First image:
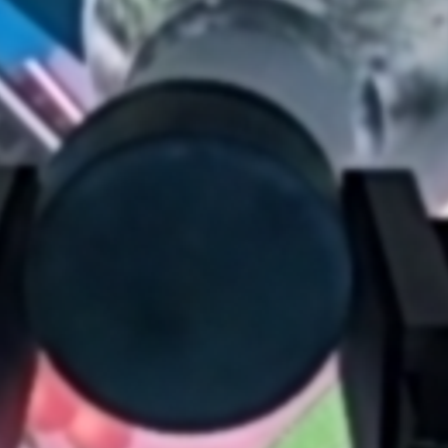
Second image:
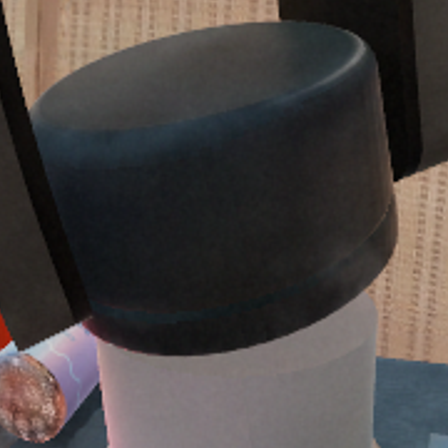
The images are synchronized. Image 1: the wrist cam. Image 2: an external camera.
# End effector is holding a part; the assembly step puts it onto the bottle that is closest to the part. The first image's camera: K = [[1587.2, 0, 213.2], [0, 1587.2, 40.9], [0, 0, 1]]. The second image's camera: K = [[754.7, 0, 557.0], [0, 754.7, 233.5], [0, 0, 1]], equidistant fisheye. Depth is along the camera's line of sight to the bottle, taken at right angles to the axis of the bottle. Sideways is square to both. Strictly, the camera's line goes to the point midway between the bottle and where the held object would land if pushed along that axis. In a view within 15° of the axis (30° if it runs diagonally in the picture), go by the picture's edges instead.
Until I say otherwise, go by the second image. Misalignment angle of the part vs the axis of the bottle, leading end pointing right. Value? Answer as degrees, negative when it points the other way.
13
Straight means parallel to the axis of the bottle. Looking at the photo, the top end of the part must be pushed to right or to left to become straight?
right
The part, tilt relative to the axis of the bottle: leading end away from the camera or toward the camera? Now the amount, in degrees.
Away, 10°
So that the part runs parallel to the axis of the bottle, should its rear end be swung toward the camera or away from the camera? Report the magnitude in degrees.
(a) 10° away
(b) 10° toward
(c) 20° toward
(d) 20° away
a
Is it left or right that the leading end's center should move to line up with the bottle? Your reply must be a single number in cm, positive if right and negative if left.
0.0
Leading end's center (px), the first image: [190, 223]
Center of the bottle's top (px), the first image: [204, 191]
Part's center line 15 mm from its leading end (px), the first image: [188, 282]
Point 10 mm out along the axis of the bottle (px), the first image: [177, 230]
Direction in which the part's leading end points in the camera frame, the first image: [0.00, -0.26, 0.97]
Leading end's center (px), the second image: [231, 250]
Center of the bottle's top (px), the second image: [235, 305]
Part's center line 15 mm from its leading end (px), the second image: [198, 96]
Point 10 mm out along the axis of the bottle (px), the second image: [237, 201]
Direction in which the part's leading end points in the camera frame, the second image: [-0.01, 0.86, 0.51]
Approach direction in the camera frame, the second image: [-0.15, 0.95, 0.29]
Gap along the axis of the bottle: 0.5 cm
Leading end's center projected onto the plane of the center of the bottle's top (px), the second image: [230, 299]
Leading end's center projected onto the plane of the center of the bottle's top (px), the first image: [202, 204]
